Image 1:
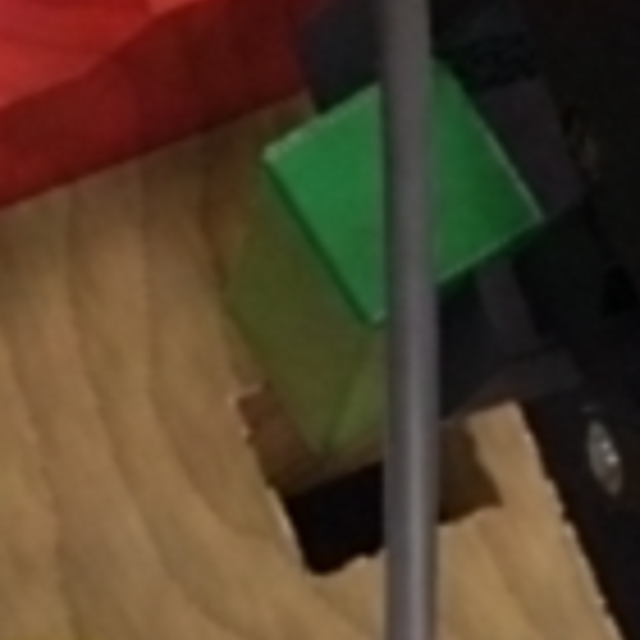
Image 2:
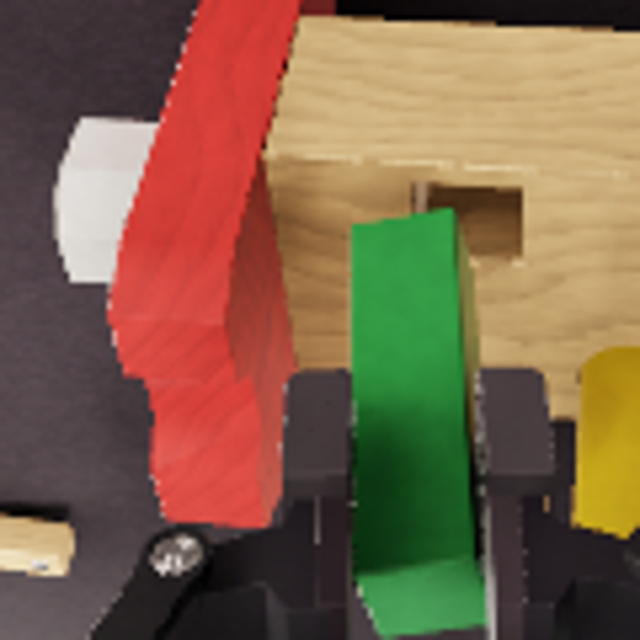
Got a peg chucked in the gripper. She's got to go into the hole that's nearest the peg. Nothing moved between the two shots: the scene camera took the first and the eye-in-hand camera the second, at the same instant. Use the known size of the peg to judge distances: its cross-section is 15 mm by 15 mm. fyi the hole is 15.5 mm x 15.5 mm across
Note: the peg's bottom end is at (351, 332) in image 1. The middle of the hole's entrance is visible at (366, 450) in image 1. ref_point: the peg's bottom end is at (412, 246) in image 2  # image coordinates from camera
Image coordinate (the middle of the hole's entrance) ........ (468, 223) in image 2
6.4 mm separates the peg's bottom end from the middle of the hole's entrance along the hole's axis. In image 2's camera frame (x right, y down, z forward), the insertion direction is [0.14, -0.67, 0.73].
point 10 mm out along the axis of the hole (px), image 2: (461, 277)
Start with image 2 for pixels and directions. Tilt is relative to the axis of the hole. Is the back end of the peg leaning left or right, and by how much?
Right, 9°
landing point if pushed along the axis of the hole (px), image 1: (351, 359)
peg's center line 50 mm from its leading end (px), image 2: (426, 571)
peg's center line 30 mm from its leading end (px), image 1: (379, 256)
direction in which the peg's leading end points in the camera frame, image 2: [-0.01, -0.67, 0.74]
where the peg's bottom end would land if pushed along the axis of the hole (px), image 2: (418, 212)
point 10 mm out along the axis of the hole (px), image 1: (367, 409)
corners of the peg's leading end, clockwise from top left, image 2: (348, 220), (454, 202), (475, 271), (373, 287)
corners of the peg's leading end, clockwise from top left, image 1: (215, 300), (382, 199), (487, 365), (320, 466)
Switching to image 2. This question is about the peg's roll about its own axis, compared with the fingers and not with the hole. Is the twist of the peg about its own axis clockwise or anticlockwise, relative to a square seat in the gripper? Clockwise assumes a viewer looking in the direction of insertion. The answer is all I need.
anticlockwise
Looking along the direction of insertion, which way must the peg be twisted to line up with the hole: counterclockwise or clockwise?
clockwise
